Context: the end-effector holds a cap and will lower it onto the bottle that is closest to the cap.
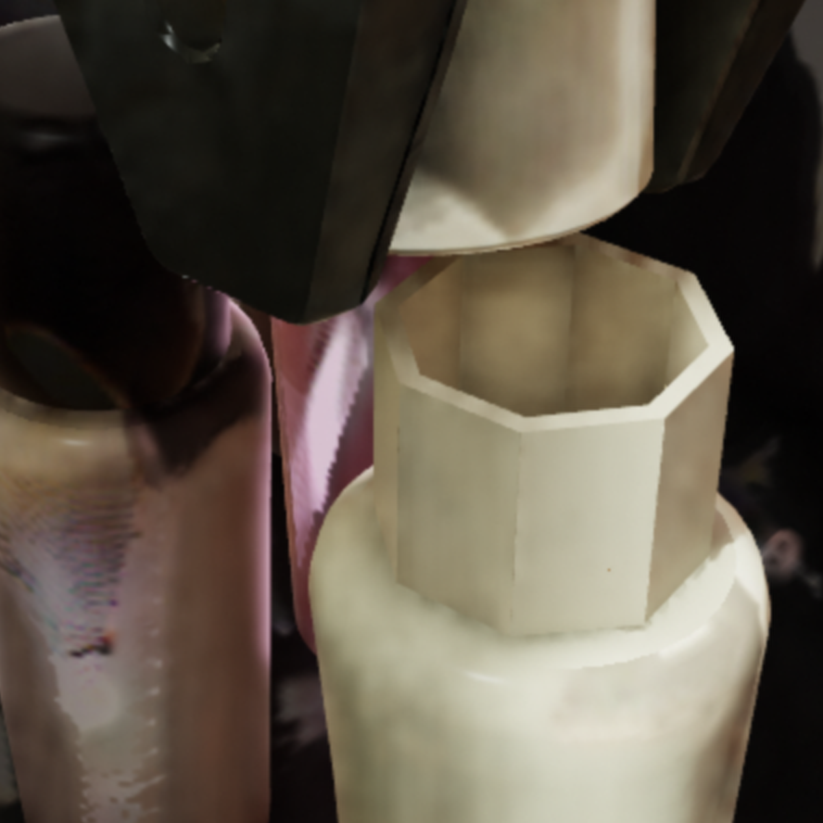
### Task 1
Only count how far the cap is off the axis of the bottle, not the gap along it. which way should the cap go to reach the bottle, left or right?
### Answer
right
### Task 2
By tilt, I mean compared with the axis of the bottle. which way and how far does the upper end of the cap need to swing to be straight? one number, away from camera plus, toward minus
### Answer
-12°
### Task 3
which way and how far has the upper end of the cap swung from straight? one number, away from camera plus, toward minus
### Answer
+12°
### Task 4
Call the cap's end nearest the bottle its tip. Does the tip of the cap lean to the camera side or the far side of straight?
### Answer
It leans to the camera side, by 12°.
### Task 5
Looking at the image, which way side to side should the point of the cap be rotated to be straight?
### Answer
Left
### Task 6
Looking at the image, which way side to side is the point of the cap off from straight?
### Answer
Right
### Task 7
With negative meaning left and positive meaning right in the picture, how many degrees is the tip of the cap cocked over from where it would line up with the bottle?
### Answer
2°
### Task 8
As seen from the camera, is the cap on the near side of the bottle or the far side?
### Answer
far
